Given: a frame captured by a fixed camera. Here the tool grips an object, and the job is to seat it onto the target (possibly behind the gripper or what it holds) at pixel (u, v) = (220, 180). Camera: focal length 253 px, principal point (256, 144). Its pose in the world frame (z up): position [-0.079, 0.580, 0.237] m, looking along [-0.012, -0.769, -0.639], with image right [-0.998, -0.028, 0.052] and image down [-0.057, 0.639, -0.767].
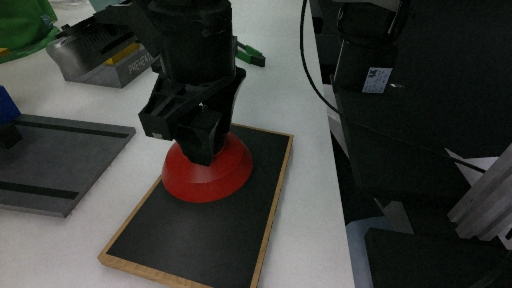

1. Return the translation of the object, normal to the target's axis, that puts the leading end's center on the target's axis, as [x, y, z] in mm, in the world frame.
[-15.8, 12.5, 0.0]
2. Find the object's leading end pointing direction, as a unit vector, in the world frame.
[-0.09, -0.05, -0.99]
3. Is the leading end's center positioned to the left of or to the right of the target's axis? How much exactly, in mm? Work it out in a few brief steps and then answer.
Leading end at (207, 164), target at (220, 180)
Gap along the axis ≈ 13.1 mm
Pushed straight on, it lands at (208, 172)
Its miss has a component of 11.0 px to the left
Scale that way ≈ 0.86 px/mm
Offset = 11.0 / 0.86 = 12.8 mm
Final answer: 12.8 mm left
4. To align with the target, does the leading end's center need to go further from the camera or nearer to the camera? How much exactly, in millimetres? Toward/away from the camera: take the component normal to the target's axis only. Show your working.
Leading end at (207, 164), target at (220, 180)
Gap along the axis ≈ 13.1 mm
Pushed straight on, it lands at (208, 172)
Its miss has a component of 9.6 px further from the camera
Scale that way ≈ 0.62 px/mm
Offset = 9.6 / 0.62 = 15.5 mm
Final answer: 15.5 mm nearer
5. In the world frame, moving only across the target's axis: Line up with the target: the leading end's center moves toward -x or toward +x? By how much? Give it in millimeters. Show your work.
Move to the right ≈ 12.8 mm, along [-0.98, -0.21, 0.00]
Move further from the camera ≈ -15.5 mm, along [0.21, -0.98, 0.00]
x: 12.8 × -0.98 + -15.5 × 0.21 = -15.8 mm
Final answer: 15.8 mm -x
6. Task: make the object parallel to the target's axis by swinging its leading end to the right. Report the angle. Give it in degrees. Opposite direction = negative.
-6
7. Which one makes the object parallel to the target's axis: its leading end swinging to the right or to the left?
left
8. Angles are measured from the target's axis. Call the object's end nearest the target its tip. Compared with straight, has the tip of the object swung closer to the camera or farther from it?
farther
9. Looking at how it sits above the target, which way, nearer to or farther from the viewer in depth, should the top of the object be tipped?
Away from the viewer
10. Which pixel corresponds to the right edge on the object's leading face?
(252, 157)
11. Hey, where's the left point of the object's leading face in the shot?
(161, 171)
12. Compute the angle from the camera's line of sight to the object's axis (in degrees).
45
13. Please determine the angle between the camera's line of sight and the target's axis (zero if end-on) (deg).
42
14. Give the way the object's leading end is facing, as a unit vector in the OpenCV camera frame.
[0.04, 0.73, 0.68]
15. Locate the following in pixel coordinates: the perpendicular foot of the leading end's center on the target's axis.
(219, 172)
